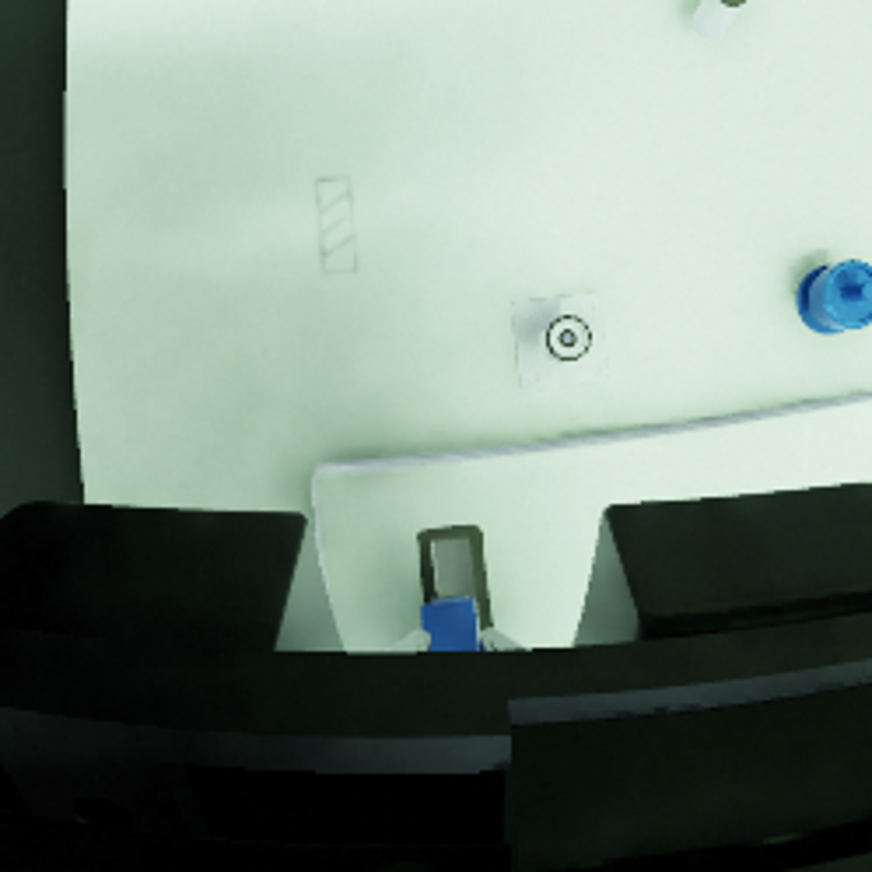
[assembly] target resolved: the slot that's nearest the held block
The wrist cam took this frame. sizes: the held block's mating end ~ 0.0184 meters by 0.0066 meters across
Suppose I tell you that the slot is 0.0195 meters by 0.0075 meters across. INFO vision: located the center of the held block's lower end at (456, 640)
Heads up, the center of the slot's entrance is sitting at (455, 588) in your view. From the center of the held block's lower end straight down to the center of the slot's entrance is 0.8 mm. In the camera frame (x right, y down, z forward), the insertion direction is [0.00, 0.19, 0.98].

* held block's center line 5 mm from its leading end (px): (456, 648)
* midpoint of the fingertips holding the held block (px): (452, 648)
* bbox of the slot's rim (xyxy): [430, 537, 480, 638]
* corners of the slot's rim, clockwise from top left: (430, 541), (469, 537), (480, 634), (441, 638)
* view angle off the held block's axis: 18 degrees
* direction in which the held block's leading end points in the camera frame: [-0.01, 0.17, 0.99]
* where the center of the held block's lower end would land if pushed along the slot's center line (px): (456, 639)

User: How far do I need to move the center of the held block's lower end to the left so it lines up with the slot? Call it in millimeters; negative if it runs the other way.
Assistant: 0

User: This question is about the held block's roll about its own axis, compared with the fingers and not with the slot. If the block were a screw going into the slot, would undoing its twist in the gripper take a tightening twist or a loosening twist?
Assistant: It would take a tightening twist of 7 degrees.

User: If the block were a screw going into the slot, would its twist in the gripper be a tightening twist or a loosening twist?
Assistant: It would be a loosening twist of 7 degrees.

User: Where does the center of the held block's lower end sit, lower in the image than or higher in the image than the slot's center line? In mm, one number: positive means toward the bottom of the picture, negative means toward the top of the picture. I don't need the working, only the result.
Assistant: 10

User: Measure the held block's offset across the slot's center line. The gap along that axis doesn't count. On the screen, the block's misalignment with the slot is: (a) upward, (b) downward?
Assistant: (b) downward
